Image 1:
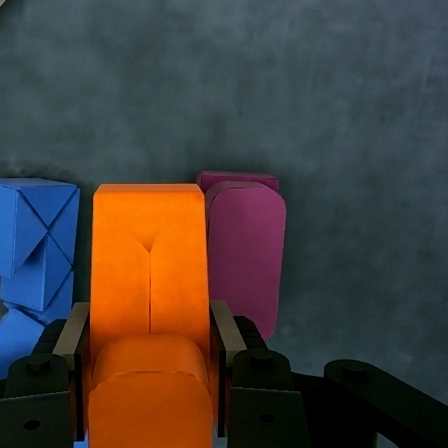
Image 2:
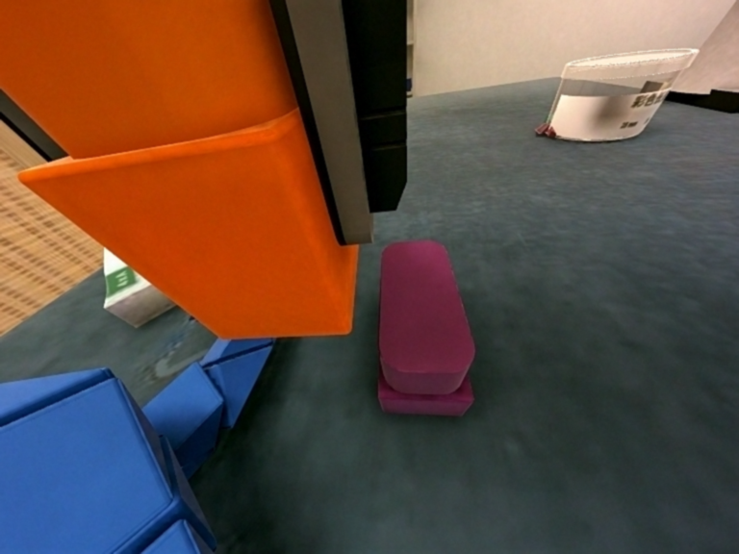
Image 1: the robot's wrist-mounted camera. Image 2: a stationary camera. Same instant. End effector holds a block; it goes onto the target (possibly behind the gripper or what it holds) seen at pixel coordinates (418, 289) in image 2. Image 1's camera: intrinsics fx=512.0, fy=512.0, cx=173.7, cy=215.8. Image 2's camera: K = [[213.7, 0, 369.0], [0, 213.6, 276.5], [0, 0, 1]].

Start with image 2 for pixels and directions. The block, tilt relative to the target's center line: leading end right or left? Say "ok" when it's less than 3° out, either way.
ok
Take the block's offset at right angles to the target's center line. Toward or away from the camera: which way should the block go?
Toward the camera
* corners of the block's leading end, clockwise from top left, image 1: (99, 183), (198, 183), (197, 370), (105, 371)
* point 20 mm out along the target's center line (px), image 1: (255, 286)
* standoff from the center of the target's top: 20.3 mm
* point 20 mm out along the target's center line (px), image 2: (420, 245)
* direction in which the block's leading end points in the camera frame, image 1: [-0.04, -0.19, 0.98]
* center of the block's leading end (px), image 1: (150, 280)
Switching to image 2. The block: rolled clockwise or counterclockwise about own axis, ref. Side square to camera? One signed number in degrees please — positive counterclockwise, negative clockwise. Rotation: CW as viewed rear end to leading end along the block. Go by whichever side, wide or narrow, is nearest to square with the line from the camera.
-25
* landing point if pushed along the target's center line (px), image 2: (328, 290)
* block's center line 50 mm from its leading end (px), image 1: (149, 349)
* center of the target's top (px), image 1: (243, 268)
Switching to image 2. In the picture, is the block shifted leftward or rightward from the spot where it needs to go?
It's shifted leftward.
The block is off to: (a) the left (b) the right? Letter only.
a
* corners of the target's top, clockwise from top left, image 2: (381, 242), (444, 238), (484, 374), (375, 372)
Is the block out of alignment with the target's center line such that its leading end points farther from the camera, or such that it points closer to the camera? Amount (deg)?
0°
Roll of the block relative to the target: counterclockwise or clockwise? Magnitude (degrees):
counterclockwise, 3°
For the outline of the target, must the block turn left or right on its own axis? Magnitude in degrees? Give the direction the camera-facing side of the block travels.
left, 3°
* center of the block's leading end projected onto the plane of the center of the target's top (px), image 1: (149, 263)
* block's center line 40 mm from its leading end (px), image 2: (245, 89)
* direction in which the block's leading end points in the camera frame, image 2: [0.14, 0.70, 0.70]
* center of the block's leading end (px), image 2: (312, 249)
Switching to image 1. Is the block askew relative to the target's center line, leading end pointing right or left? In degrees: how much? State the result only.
right, 1°
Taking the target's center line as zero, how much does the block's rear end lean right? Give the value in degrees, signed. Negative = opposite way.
-1
